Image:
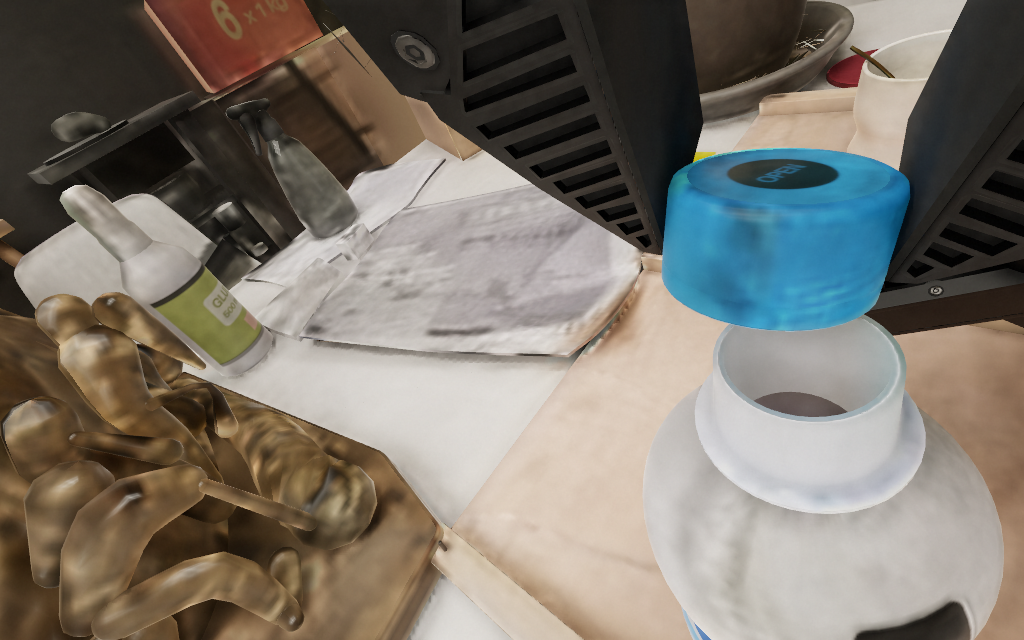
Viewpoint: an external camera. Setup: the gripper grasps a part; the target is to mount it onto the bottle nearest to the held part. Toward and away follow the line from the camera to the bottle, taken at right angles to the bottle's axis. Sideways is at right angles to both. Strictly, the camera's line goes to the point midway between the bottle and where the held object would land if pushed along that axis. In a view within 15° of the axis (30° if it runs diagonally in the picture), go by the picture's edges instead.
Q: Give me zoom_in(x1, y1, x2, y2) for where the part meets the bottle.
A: zoom_in(554, 0, 1024, 470)
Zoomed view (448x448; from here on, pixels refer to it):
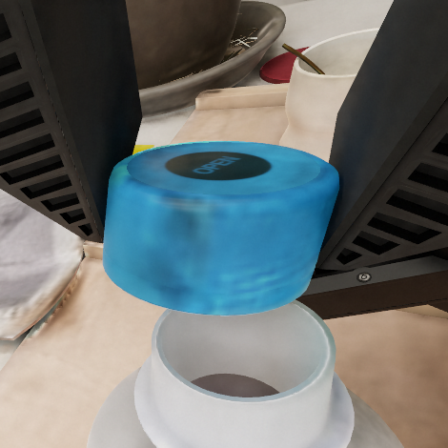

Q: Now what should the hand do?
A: Swing the part's back end 9° to the left and 13° nearer to the camera, pivoting on its leading end. Move the part 5.5 mm to the right and 10.6 mm nearer to the camera. Then push it straight on.

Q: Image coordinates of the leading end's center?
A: [197, 265]

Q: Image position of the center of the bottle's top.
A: [235, 340]

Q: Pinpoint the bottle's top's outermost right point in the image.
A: [337, 344]

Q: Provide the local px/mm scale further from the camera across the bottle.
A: 4.8

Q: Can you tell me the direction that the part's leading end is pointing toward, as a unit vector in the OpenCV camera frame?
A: [0.12, 0.83, 0.54]

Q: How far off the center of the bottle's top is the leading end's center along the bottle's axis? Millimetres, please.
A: 6.8 mm

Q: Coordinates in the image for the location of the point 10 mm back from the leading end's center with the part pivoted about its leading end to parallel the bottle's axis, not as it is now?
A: [196, 216]

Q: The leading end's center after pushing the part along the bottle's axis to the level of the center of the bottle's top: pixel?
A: [198, 293]
